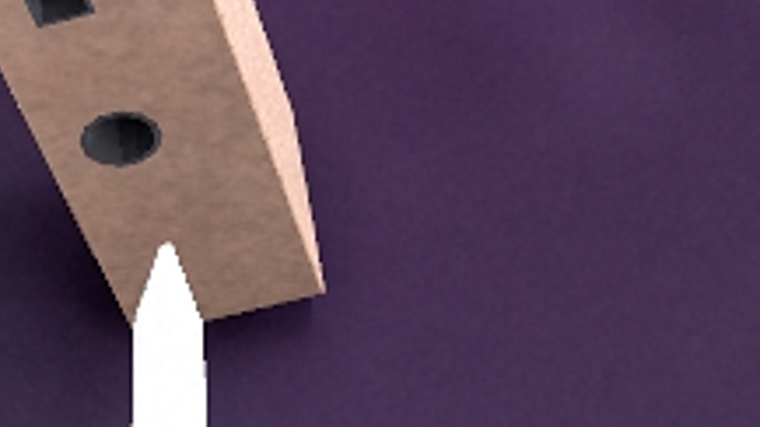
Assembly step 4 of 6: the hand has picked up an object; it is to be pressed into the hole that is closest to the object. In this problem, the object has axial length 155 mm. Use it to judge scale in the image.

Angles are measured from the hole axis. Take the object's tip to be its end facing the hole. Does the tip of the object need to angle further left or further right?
Further left
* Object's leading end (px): (166, 246)
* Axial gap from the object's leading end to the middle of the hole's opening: 2.50 cm
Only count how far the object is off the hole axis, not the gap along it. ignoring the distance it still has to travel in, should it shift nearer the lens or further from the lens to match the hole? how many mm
further from the lens, 6.2 mm
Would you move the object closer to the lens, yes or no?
No
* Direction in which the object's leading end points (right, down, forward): [-0.02, -0.50, 0.87]
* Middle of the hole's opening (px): (121, 139)
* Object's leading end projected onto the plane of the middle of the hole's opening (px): (152, 107)
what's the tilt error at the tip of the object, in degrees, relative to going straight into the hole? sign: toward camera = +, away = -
-12°
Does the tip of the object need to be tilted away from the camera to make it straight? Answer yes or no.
no
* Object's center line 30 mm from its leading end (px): (169, 412)
